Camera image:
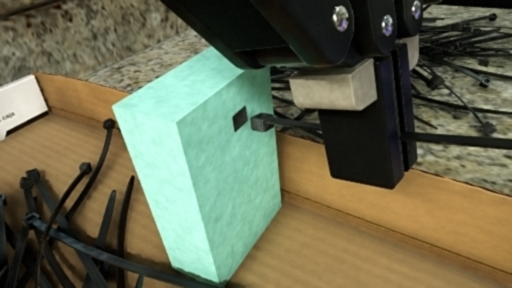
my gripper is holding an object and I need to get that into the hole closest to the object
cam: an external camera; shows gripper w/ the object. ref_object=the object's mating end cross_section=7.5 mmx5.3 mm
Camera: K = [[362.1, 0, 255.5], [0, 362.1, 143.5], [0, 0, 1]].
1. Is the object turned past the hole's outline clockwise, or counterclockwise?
clockwise
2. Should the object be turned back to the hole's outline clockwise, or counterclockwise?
counterclockwise
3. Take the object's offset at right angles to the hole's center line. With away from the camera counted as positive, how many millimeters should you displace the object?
2.1 mm
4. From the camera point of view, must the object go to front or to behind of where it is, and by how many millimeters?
To behind, 2.1 mm
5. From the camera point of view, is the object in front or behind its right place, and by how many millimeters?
In front, 2.1 mm
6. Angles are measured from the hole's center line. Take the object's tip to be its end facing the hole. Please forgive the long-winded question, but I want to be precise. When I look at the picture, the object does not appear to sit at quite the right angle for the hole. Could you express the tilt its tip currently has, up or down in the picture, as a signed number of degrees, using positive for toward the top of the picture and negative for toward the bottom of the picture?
-4°
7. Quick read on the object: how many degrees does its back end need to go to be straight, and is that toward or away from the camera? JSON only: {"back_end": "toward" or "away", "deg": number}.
{"back_end": "away", "deg": 14}
